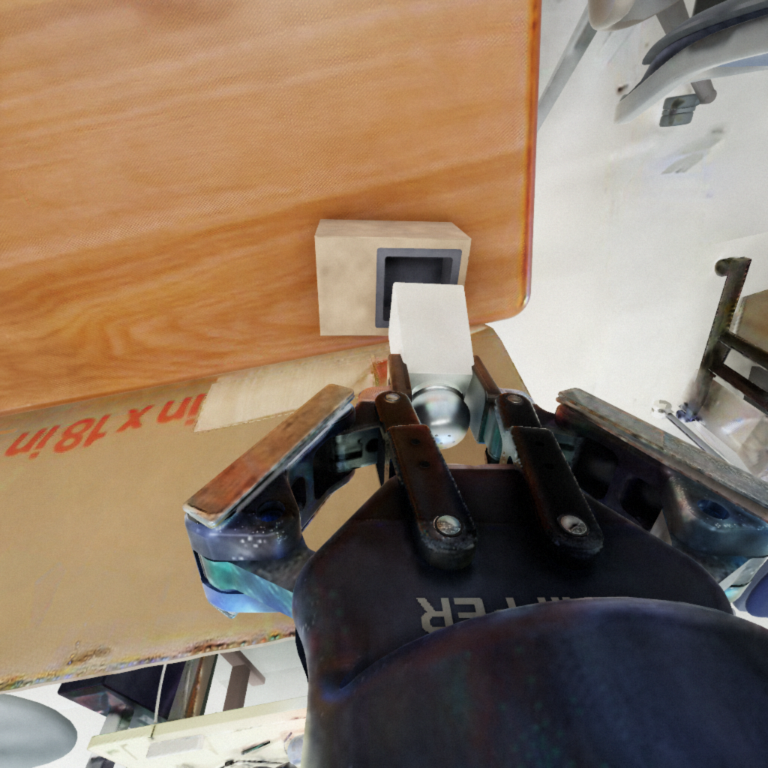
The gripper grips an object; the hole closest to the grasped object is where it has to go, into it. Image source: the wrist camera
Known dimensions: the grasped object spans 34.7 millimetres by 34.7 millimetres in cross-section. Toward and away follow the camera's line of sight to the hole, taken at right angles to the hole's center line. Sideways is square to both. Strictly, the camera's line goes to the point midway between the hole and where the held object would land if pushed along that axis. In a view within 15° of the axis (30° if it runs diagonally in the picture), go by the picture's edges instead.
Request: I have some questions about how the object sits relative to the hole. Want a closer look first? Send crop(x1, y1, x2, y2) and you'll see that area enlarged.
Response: crop(260, 130, 600, 470)
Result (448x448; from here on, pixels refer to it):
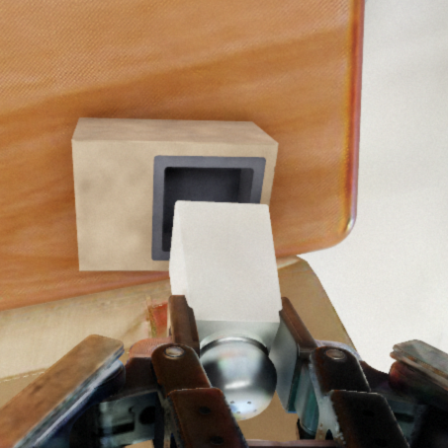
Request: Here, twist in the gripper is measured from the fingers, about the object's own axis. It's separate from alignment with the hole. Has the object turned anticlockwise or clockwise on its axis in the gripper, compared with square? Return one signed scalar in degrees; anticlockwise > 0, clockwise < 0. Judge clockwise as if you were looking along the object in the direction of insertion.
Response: -1
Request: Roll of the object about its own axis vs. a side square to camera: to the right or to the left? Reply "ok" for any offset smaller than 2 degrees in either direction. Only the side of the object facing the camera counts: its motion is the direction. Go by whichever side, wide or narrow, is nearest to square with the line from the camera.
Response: Right
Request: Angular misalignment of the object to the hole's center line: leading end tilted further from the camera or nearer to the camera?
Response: Nearer
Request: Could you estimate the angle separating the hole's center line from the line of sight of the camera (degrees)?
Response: 21 degrees
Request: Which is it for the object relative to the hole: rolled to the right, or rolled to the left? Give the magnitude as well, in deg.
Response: Right, 1 degree
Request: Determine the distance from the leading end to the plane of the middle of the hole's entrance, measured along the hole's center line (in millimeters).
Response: 13.3 mm
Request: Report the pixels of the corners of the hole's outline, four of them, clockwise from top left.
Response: (164, 166), (254, 168), (243, 251), (161, 251)
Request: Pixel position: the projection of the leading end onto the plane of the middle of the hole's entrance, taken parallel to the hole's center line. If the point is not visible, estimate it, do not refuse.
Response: (210, 226)
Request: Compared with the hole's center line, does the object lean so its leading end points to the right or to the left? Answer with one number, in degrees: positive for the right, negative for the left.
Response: +10
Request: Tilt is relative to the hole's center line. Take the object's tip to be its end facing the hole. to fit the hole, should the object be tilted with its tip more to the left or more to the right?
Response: left
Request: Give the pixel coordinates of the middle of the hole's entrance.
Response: (206, 211)
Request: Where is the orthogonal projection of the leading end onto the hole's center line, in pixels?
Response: (211, 222)
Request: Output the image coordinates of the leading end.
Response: (215, 238)
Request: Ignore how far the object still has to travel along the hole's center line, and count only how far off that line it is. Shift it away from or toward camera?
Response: Toward
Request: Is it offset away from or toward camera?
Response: Away
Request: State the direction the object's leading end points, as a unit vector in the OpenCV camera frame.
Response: [-0.02, -0.76, 0.65]
